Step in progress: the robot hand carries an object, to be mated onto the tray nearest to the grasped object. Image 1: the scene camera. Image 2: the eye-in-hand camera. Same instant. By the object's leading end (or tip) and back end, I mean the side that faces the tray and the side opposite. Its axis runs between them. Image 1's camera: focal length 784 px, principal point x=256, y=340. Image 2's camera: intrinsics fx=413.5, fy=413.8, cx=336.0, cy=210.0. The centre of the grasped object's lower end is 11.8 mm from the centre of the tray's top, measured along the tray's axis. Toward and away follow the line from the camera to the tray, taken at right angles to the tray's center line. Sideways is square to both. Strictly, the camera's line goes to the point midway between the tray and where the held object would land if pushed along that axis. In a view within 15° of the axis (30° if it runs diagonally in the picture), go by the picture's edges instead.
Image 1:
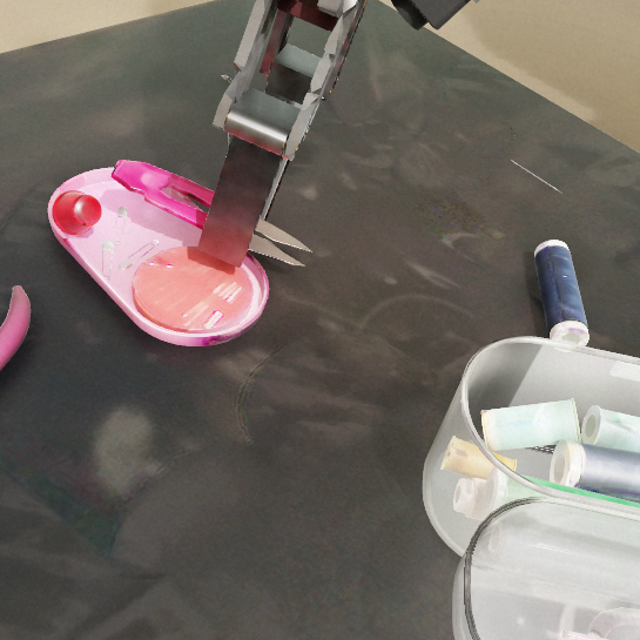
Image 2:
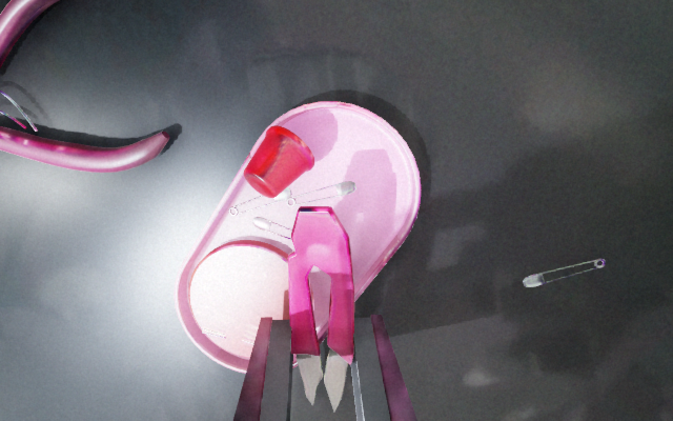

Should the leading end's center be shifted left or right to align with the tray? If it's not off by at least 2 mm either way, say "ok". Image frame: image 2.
left
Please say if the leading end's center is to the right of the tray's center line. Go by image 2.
yes
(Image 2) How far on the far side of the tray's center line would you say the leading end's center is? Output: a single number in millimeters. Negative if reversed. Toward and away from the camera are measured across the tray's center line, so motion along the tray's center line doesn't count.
12.9
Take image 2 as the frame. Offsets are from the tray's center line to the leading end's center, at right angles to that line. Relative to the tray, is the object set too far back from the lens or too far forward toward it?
Too far back from the lens, 12.9 mm.
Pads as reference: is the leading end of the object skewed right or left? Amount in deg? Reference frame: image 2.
Can't tell exactly from this view: somewhere between 2 degrees right and 33 degrees right. A closer look or another angle would help.
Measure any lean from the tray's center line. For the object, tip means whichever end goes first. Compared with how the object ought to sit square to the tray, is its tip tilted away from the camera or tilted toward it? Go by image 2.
Toward it
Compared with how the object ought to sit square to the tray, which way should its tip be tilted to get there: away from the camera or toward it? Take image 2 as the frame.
Away from the camera
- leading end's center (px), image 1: x=211, y=214
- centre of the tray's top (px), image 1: x=155, y=243
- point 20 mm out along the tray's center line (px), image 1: x=156, y=208
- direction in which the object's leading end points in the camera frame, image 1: [-0.30, 0.56, 0.77]
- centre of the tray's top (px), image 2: x=287, y=253
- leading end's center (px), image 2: x=323, y=320
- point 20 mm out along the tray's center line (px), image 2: x=273, y=275
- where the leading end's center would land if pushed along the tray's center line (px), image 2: x=328, y=304
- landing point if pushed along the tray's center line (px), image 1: x=210, y=234
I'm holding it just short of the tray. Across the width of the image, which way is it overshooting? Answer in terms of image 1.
To the right.
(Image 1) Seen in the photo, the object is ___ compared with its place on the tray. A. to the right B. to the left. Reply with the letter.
A
